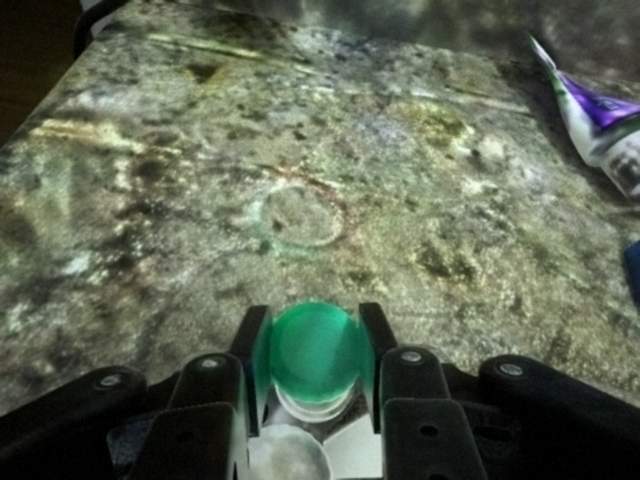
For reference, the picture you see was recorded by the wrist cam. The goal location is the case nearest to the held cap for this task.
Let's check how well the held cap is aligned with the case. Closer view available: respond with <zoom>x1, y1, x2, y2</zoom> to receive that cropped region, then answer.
<zoom>230, 280, 420, 470</zoom>
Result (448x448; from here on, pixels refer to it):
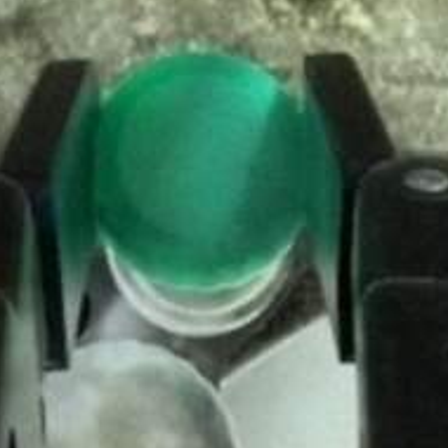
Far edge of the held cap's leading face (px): (233, 69)
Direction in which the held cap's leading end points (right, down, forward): [-0.02, 0.51, 0.86]
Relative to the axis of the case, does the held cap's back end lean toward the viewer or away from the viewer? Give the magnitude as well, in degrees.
5 degrees toward
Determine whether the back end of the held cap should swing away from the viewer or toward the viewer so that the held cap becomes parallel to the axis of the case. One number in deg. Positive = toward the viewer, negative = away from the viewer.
-5
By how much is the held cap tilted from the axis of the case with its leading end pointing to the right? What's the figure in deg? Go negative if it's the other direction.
4
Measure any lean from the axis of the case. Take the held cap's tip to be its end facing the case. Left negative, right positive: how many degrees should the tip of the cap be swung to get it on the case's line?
-4°
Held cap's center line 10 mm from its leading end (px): (199, 152)
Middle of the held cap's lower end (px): (199, 172)
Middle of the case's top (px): (204, 222)
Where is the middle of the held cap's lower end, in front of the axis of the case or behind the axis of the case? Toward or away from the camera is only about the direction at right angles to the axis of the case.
Behind
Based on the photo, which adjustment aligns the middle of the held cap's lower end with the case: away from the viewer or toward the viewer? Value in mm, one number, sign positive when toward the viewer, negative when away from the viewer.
5
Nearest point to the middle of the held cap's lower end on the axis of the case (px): (207, 214)
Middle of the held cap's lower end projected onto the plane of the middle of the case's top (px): (196, 182)
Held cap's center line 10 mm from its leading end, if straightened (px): (207, 147)
